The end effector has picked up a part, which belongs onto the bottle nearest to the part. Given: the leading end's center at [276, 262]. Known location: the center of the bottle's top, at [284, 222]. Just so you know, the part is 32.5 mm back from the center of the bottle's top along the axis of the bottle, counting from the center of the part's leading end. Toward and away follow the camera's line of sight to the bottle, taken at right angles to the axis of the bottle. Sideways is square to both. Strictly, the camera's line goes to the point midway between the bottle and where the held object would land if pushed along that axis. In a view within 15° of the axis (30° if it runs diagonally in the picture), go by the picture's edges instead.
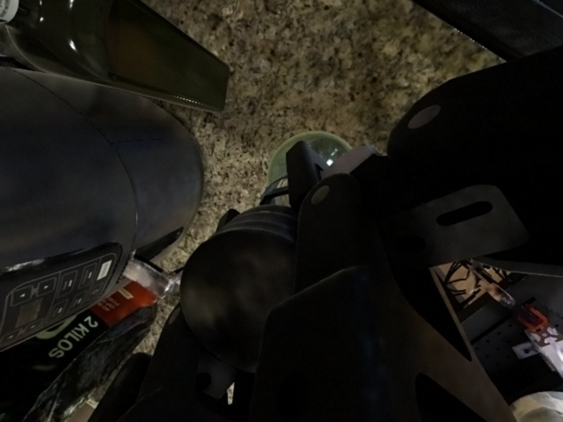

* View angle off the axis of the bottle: 21°
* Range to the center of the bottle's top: 9.3 cm
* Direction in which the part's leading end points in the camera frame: [0.20, -0.27, 0.94]
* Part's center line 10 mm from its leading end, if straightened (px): [265, 284]
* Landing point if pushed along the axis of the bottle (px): [296, 223]
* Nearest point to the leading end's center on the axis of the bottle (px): [259, 261]
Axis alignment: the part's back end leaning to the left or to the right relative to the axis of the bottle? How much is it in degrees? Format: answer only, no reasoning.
1° right
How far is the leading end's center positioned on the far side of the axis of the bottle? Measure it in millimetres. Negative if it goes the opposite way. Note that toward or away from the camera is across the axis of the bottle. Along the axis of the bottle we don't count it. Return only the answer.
-2
